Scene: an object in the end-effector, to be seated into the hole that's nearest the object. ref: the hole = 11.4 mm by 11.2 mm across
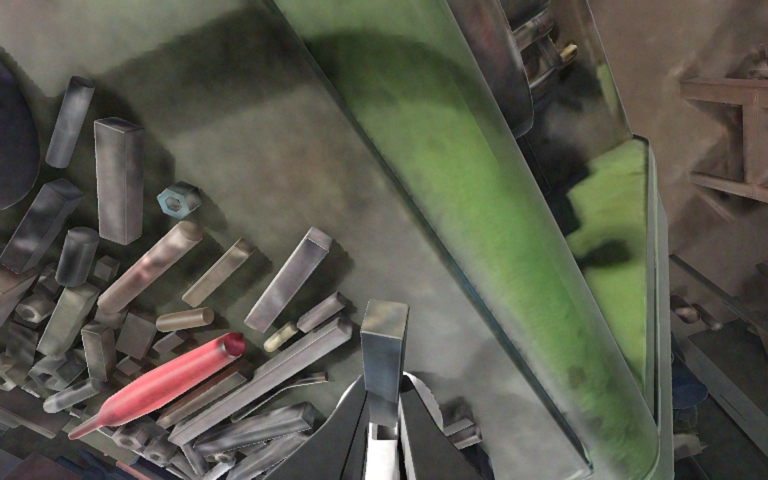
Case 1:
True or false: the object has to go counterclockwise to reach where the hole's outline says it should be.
True.
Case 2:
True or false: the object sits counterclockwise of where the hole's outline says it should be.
False.
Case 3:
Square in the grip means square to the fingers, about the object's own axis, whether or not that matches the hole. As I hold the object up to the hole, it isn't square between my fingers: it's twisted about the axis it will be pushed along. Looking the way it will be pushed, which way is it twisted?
Clockwise
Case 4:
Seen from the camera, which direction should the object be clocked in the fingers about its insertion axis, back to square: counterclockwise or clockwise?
counterclockwise
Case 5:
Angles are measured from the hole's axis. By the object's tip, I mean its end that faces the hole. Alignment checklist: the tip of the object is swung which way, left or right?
left
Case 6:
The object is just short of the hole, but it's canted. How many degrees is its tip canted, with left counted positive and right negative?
+6.1°
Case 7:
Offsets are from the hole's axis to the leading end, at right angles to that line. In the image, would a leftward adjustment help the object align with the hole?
Yes
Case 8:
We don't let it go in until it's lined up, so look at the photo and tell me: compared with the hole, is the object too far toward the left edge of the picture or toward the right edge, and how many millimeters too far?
Toward the right edge, 0.7 mm
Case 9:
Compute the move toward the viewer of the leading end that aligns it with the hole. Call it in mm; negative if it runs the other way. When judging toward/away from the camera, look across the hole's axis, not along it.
-0.7
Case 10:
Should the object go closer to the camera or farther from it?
Farther
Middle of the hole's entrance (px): (386, 423)
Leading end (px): (384, 410)
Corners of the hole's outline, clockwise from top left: (373, 407), (400, 407), (401, 440), (371, 439)
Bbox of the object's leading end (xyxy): [367, 393, 400, 429]
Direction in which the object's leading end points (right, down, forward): [0.00, 0.72, 0.69]
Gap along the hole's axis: 15.5 mm
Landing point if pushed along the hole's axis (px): (388, 424)
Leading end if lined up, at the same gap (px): (382, 409)
